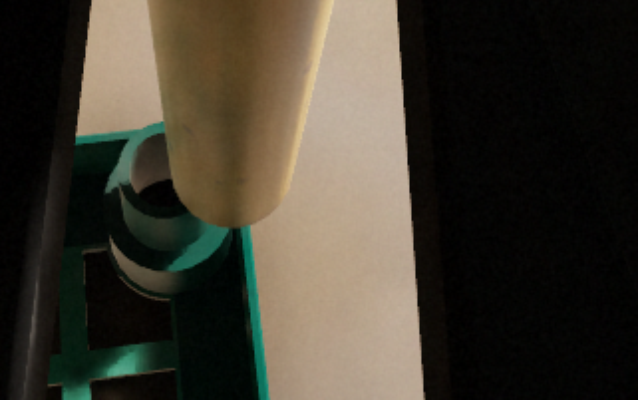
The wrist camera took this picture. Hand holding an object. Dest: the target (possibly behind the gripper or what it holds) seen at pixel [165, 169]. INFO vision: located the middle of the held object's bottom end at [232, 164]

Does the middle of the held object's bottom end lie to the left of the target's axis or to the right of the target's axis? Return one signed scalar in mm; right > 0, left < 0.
10.7
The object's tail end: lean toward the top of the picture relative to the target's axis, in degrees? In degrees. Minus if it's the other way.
-3
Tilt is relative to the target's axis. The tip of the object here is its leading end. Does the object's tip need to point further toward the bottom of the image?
Yes
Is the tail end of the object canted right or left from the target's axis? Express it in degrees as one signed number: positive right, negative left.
0
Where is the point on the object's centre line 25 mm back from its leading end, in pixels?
[233, 125]
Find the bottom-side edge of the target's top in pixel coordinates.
[163, 219]
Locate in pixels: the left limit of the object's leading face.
[170, 163]
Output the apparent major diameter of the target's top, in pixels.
99 px
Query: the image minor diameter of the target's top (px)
94 px
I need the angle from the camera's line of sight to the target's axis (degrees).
15°
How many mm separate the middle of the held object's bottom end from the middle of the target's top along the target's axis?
Unclear when looking along the axis: roughly 0 to 19 mm. A side view would settle it.
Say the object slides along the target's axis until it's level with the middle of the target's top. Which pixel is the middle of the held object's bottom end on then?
[231, 171]
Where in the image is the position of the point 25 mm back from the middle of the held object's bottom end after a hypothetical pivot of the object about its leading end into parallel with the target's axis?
[235, 116]
